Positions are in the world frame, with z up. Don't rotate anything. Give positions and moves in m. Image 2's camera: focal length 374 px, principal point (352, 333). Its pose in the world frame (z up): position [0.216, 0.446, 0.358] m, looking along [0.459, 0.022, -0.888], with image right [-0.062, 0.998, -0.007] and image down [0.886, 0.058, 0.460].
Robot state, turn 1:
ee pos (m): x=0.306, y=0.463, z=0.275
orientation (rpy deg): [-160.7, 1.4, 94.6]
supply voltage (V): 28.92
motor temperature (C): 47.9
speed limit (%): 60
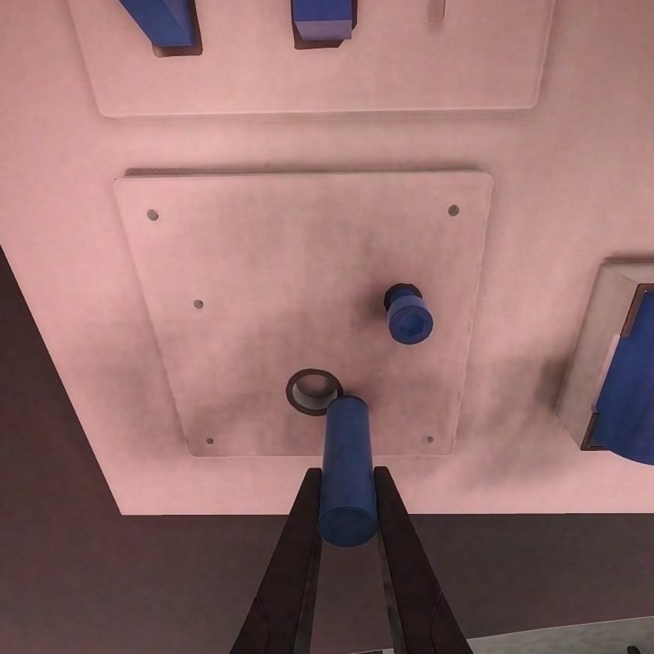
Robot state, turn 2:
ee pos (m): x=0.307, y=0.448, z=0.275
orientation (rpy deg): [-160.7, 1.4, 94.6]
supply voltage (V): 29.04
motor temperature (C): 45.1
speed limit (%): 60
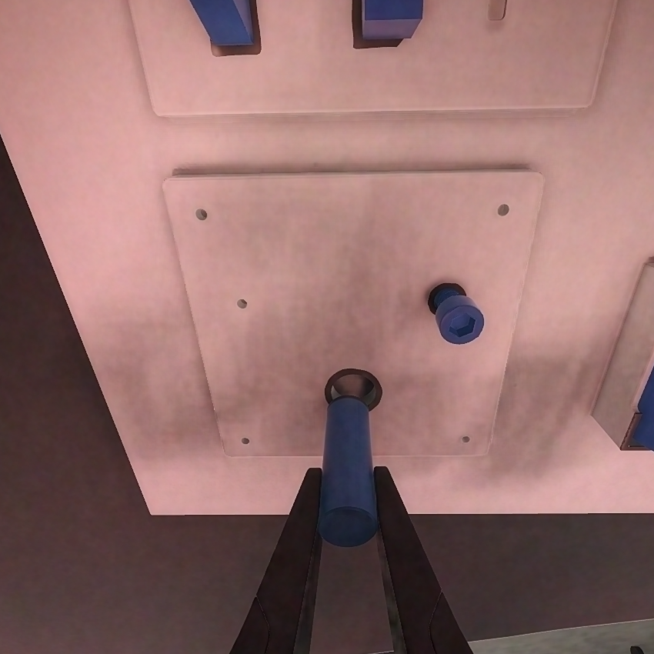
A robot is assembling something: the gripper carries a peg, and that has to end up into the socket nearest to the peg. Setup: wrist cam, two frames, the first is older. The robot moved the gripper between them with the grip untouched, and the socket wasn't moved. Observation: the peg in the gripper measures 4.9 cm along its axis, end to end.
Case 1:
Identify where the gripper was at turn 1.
x=0.306, y=0.463, z=0.275
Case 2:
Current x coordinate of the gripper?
0.307
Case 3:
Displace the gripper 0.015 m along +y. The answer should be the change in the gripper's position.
x=0.000, y=0.015, z=0.000
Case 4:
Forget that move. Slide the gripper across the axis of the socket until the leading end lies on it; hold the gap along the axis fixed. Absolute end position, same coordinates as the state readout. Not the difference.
x=0.300, y=0.450, z=0.275
